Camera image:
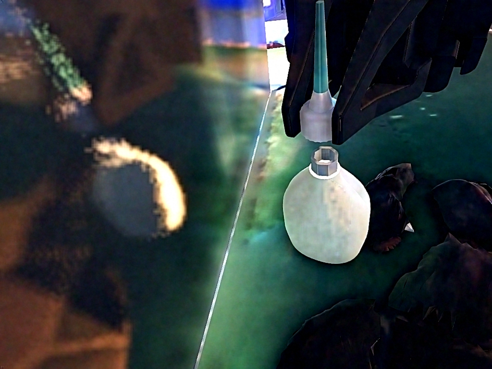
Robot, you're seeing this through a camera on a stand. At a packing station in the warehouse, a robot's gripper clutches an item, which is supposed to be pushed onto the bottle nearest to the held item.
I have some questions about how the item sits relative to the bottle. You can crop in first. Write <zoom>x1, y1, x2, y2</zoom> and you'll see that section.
<zoom>210, 0, 410, 200</zoom>
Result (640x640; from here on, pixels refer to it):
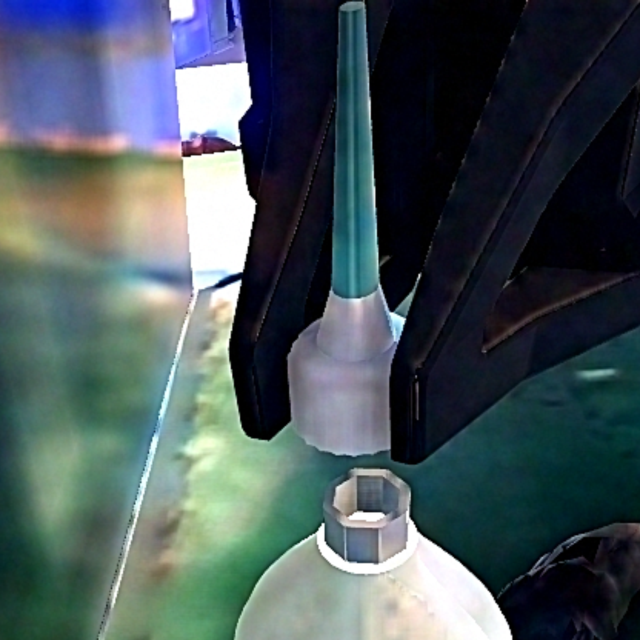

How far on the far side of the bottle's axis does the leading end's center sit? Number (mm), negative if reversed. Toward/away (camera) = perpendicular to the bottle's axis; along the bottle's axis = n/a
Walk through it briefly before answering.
Leading end at (356, 413), bottle at (366, 497)
Gap along the axis ≈ 17.4 mm
Pushed straight on, it lands at (358, 510)
Its miss has a component of 12.4 px closer to the camera
Scale that way ≈ 5.1 px/mm
Offset = 12.4 / 5.1 = 2.4 mm
=> -2.4

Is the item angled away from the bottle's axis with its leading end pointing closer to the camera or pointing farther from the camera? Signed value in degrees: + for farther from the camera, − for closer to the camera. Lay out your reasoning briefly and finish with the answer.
If it were straight, the item would be seen about 50° from end-on
It's seen about 50° from end-on
Its top leans 50 - 50 = 0°
=> 0
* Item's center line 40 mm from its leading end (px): (353, 84)
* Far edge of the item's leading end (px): (356, 372)
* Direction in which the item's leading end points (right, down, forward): [0.20, 0.63, 0.75]
